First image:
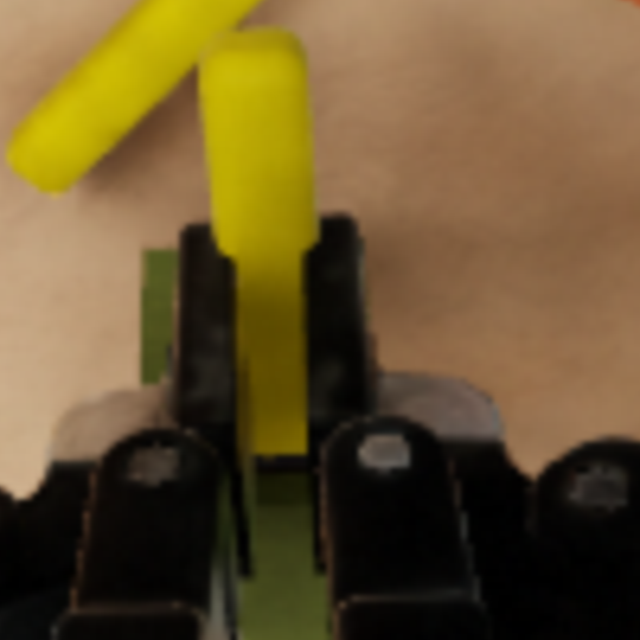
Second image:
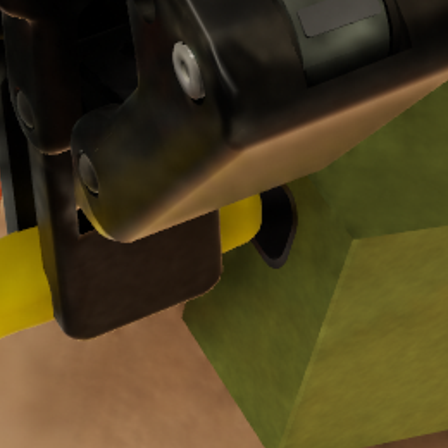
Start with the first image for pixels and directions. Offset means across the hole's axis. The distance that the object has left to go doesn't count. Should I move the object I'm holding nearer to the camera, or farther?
I should move it farther.
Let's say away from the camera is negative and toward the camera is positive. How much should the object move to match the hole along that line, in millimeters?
-4.1 mm
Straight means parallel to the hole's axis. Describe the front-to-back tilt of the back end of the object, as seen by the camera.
Leaning away from the camera
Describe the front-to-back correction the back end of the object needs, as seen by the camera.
Leaning toward the camera
